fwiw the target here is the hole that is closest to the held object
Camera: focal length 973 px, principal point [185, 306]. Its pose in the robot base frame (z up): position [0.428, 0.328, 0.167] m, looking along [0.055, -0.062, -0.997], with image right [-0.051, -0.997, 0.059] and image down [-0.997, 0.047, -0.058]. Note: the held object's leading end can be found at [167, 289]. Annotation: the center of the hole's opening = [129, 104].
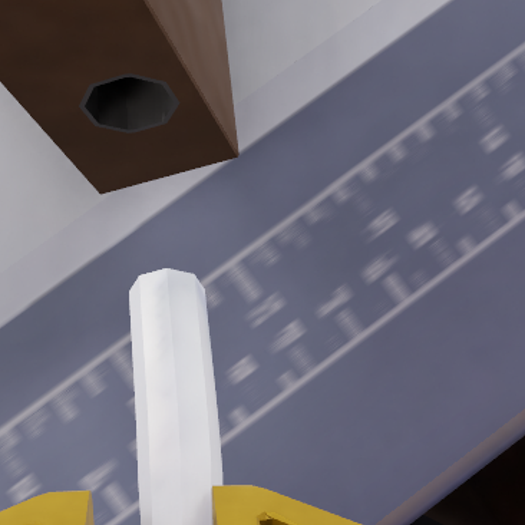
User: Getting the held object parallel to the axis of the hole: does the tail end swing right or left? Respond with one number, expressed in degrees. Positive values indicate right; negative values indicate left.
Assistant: 2

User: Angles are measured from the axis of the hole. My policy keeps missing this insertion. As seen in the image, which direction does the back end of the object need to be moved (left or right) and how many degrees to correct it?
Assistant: Right, 2 degrees

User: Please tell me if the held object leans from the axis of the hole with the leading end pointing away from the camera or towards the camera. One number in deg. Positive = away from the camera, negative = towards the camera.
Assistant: 6

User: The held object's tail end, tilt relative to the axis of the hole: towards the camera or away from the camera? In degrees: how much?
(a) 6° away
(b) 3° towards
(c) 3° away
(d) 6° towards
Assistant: d

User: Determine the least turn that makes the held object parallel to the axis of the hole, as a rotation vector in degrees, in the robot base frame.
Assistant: [1, -6, 2]

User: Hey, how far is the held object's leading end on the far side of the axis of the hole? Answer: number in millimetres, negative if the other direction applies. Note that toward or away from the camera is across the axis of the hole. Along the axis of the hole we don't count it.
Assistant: -4.3

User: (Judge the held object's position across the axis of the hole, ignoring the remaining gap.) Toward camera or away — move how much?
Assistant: 4.3 mm away from the camera.

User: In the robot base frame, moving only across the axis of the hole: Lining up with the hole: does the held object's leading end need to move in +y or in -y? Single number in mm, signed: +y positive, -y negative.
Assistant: 3.0

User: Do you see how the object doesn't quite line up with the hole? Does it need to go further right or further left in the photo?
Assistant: It needs to go further left.
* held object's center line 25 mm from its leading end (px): [174, 501]
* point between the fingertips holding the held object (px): [152, 517]
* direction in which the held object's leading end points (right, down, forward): [-0.04, -0.85, 0.53]
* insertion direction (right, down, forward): [-0.07, -0.90, 0.43]
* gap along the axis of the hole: 29.1 mm
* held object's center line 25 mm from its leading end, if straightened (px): [182, 509]
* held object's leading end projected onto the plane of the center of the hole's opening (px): [152, 81]
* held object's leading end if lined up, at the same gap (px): [140, 307]
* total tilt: 7°
